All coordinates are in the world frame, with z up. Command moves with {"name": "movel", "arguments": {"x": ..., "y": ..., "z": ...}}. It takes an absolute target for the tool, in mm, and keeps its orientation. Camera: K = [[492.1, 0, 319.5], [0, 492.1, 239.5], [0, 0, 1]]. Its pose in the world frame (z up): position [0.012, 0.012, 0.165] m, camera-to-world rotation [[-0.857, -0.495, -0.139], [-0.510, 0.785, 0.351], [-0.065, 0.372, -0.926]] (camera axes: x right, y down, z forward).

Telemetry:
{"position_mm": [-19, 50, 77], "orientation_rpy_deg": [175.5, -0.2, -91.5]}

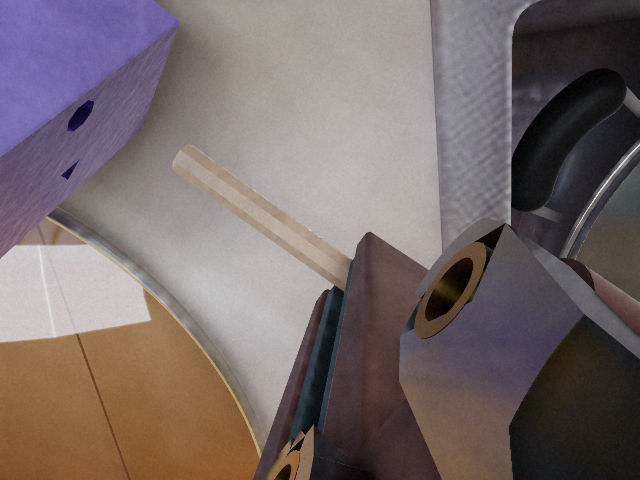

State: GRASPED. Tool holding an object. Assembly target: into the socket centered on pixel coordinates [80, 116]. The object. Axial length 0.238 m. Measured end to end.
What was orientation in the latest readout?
[175.5, -0.2, -91.5]

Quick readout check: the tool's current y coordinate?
50 mm

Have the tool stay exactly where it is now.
{"name": "movel", "arguments": {"x": -19, "y": 50, "z": 77}}

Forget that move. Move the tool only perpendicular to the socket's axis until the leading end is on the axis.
{"name": "movel", "arguments": {"x": -18, "y": 60, "z": 67}}
